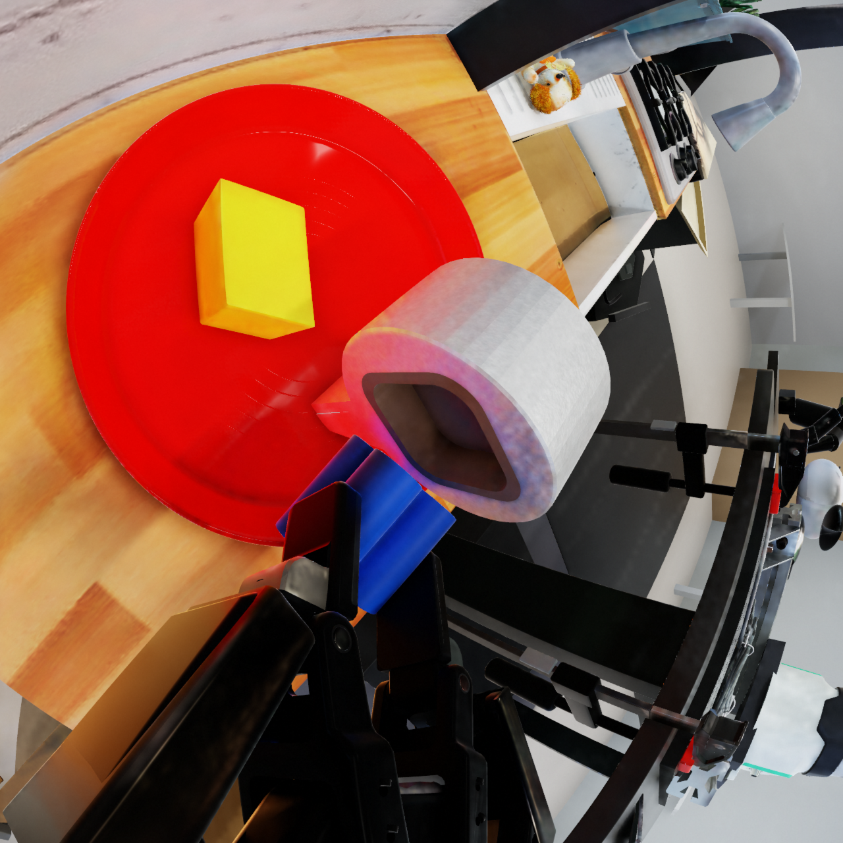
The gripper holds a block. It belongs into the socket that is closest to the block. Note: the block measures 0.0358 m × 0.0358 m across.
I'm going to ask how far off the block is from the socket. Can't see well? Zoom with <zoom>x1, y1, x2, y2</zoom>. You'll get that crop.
<zoom>310, 290, 610, 590</zoom>
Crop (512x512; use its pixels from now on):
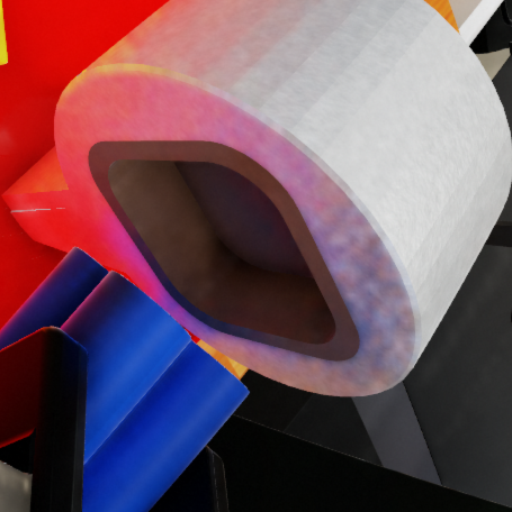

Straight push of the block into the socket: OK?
Not yet. Swing the block's back end 16° nearer to the camera, pivoting on its leading end. Twist it 4° clockwise, as seen from its back end. Move the block 21.0 mm nearer to the camera. Then guide it straight in.

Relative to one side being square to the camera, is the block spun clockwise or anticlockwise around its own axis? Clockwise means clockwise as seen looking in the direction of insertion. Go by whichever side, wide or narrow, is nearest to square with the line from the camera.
clockwise

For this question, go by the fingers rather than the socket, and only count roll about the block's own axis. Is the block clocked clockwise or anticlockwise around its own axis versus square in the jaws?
anticlockwise

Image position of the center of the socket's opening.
[217, 253]

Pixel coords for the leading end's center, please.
[160, 318]

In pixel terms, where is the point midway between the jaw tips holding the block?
[103, 410]

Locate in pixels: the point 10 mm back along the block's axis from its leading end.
[124, 359]

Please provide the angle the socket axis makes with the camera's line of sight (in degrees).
63

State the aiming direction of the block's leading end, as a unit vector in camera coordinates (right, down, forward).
[0.64, -0.74, 0.20]

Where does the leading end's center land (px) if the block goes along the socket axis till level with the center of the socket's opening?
[183, 290]
